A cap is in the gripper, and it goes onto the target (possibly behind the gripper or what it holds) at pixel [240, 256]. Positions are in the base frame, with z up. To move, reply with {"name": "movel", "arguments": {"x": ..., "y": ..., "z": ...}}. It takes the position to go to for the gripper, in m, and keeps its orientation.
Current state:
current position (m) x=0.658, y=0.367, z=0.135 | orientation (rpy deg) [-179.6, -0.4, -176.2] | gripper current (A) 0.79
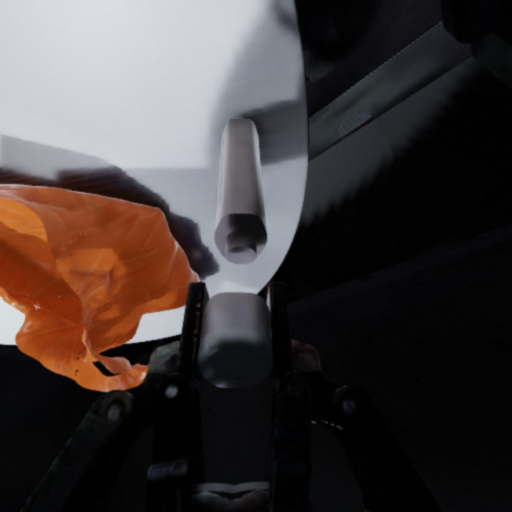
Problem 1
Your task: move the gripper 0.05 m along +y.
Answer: {"name": "movel", "arguments": {"x": 0.658, "y": 0.417, "z": 0.135}}

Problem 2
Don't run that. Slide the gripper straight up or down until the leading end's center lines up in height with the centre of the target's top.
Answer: {"name": "movel", "arguments": {"x": 0.658, "y": 0.367, "z": 0.093}}

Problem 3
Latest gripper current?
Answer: 0.79 A
